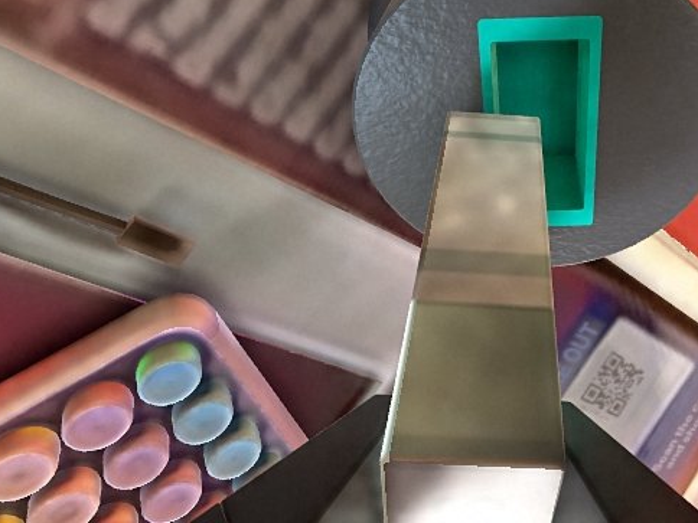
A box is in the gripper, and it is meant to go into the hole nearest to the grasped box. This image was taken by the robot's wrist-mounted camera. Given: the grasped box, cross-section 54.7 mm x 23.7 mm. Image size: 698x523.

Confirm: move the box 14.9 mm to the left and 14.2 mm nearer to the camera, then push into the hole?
No. That move goes the wrong way. Twist the box 7 deg anticlockwise, as seen from its rear end. Shift the box 14.9 mm to the right and 14.2 mm nearer to the camera. Then slide it straight in.
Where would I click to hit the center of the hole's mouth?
[541, 133]
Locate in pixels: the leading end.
[487, 197]
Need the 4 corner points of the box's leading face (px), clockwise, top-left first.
[447, 110], [540, 116], [521, 269], [443, 264]
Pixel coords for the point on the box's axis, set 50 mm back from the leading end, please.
[478, 355]
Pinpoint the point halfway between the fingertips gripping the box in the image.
[477, 416]
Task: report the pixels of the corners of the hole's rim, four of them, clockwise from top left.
[489, 41], [590, 38], [584, 209], [499, 211]
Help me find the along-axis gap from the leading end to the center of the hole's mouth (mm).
10.9 mm
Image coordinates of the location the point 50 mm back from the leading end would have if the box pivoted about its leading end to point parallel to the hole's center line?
[477, 354]
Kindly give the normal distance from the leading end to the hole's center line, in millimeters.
20.6 mm
